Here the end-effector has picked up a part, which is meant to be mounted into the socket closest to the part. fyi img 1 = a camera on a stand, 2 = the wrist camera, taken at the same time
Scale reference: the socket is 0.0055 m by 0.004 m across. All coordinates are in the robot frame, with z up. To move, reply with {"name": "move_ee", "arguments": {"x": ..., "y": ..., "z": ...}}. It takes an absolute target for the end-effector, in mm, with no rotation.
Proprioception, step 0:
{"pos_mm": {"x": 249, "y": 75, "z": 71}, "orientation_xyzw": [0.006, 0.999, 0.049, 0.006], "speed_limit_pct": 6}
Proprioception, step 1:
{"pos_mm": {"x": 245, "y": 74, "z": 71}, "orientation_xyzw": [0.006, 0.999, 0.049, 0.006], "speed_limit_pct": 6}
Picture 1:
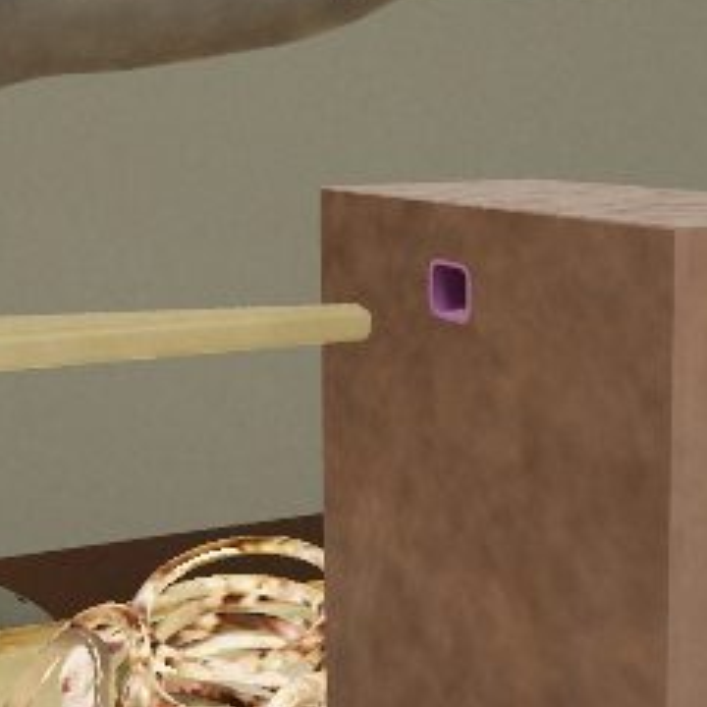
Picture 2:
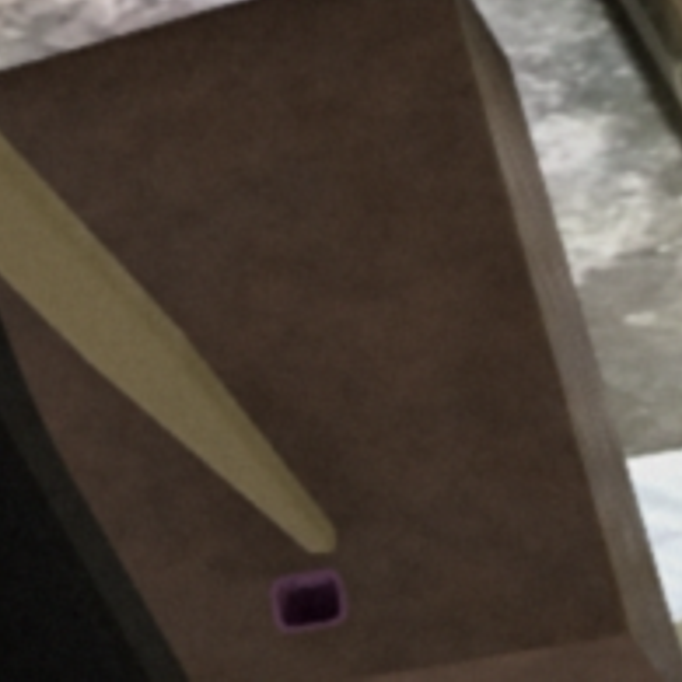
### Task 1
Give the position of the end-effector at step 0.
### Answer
{"x": 249, "y": 75, "z": 71}

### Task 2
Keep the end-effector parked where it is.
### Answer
{"name": "move_ee", "arguments": {"x": 245, "y": 74, "z": 71}}
